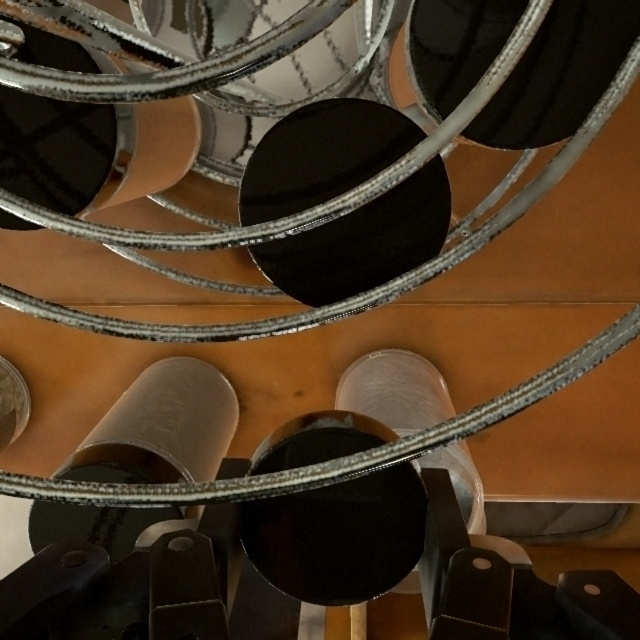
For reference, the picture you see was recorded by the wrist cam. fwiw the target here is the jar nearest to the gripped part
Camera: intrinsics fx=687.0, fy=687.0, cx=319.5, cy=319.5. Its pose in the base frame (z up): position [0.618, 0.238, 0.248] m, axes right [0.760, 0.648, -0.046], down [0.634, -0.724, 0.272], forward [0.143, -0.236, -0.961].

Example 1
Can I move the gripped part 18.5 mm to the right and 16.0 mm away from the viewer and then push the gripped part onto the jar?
No. Tilt the gripped part's tail end 5° away from the viewer, pivoting on its leading end. Then make that move, and guide it straight on.

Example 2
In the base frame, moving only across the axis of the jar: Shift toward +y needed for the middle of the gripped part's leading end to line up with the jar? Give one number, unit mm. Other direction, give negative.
1.5

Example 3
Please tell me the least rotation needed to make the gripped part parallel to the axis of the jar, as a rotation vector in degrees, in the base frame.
[4, 3, 0]

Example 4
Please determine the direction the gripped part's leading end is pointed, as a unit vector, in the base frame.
[0.05, -0.07, -1.00]

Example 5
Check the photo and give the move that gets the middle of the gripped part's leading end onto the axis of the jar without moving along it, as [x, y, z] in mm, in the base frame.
[24.4, 1.5, 0.0]
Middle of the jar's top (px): (409, 528)
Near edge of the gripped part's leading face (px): (328, 409)
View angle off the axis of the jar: 33°
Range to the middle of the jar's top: 18.9 cm
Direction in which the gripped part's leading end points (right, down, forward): [0.04, -0.19, 0.98]
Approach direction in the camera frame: [0.05, -0.27, 0.96]
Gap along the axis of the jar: 9.8 mm
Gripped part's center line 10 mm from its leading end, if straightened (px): (332, 518)
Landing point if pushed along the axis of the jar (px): (334, 476)
